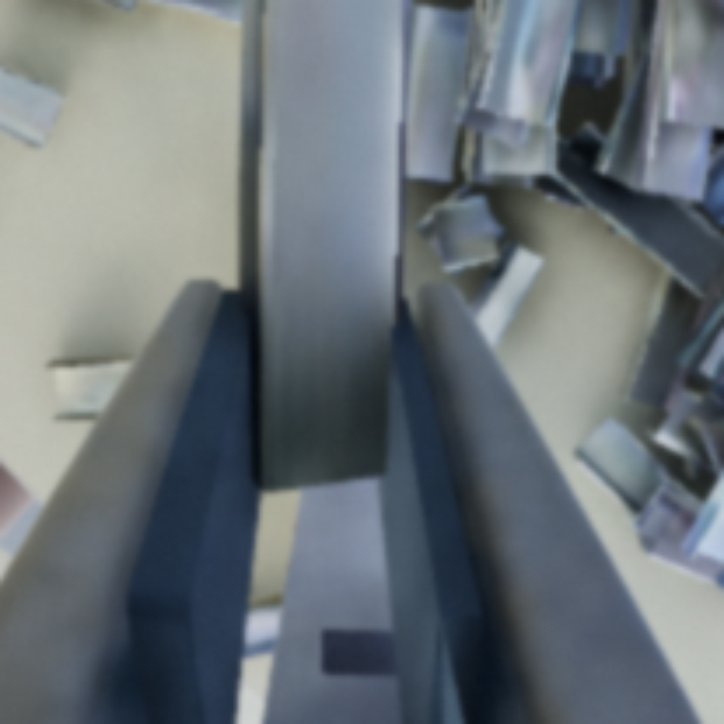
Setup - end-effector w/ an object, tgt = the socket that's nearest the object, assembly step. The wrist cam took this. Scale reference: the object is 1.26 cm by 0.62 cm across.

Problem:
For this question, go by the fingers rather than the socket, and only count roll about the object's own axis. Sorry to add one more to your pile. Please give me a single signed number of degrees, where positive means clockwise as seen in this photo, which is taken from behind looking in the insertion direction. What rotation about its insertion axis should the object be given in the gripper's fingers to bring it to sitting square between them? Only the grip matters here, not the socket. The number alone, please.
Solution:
23
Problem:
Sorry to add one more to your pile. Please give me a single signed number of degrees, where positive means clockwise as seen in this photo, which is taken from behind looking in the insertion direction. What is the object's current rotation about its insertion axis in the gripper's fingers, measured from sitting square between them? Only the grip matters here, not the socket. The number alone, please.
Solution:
-23
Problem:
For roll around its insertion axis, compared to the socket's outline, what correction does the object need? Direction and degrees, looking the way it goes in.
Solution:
Clockwise 26°
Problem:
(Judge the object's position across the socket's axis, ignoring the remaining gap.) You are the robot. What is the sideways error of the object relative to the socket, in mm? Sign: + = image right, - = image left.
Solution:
-8 mm
